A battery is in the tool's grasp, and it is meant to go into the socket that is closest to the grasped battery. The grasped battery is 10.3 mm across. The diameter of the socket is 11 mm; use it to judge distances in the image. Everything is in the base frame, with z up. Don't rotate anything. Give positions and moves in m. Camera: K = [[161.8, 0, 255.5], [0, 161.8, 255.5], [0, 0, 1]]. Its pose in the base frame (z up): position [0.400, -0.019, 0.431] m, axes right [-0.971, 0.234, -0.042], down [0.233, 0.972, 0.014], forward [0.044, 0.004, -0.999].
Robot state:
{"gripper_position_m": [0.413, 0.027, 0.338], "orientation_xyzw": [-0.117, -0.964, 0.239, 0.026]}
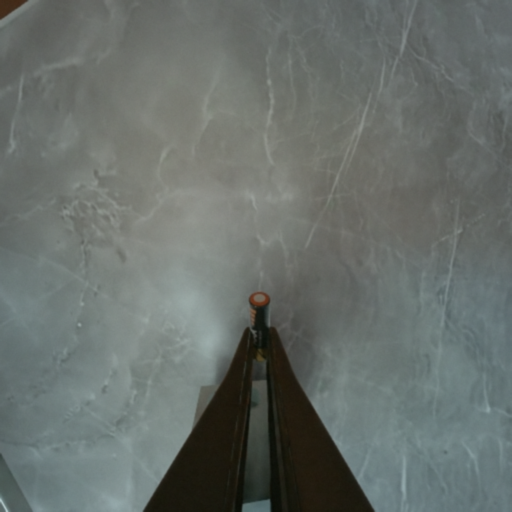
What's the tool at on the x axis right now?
0.413
